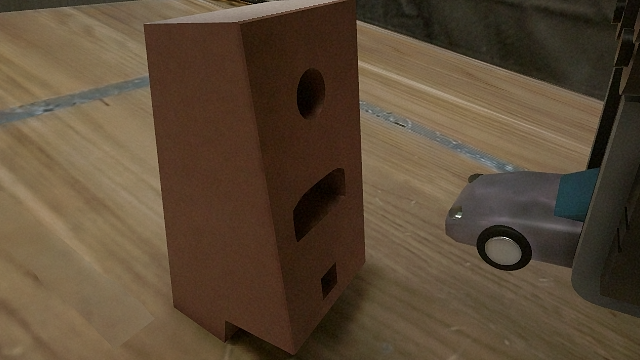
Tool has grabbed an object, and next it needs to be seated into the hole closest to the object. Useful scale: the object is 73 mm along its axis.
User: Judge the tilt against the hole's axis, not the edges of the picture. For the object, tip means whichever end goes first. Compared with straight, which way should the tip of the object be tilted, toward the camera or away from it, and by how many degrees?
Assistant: Toward the camera, 2°

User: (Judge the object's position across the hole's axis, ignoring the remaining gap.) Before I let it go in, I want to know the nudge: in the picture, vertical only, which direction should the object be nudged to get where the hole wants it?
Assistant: Down

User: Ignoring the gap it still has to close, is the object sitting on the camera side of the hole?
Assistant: Yes

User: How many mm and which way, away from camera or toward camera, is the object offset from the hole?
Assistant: 5.2 mm toward the camera.

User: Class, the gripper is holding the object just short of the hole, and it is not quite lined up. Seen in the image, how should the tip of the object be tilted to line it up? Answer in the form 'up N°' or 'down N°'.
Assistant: up 3°

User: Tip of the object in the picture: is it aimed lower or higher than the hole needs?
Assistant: lower
